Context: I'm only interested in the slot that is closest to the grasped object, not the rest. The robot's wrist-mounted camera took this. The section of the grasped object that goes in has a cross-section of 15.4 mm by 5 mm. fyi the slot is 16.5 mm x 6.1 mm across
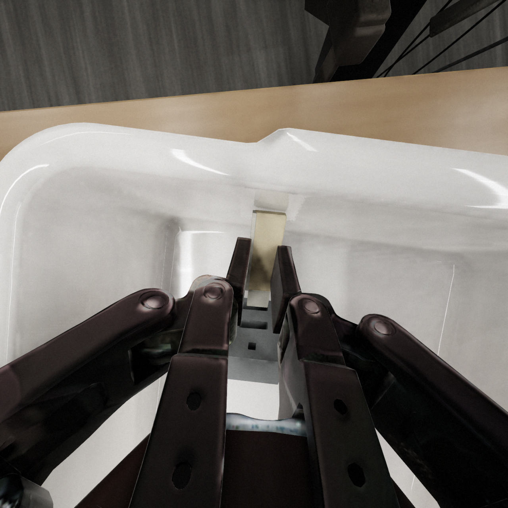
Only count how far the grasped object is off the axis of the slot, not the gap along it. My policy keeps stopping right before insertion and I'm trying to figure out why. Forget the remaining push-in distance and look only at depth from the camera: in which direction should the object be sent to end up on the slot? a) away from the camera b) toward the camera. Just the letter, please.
b
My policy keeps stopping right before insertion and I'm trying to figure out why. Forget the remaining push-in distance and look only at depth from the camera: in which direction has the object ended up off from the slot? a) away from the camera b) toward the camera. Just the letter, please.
a
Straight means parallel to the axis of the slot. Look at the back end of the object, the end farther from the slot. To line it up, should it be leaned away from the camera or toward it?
Toward it
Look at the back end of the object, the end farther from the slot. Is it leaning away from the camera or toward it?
Away
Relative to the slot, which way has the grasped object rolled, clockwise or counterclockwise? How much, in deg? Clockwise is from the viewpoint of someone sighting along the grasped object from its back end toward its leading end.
Counterclockwise, 2°
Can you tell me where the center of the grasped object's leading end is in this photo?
[257, 305]
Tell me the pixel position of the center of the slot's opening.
[253, 324]
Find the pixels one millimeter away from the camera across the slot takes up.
1.4
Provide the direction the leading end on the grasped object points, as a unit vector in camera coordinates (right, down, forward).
[-0.09, 0.86, 0.50]
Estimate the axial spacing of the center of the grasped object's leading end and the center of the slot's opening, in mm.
12 mm
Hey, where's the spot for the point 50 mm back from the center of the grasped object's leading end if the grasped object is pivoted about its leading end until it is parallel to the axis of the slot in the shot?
[269, 226]
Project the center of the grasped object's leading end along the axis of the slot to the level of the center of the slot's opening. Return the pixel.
[254, 319]
